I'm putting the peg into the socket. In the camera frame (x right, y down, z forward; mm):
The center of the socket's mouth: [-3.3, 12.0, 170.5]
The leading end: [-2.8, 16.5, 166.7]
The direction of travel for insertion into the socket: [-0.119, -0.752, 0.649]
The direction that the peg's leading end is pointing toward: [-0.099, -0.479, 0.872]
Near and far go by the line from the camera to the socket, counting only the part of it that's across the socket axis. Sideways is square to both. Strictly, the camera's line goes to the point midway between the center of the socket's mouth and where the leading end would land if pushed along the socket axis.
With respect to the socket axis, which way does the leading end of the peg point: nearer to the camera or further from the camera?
further

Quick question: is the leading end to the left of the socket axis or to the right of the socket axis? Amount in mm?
left, 0.2 mm

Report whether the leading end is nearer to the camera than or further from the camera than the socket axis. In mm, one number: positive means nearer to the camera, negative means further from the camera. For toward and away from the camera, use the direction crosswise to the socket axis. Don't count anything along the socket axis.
0.0
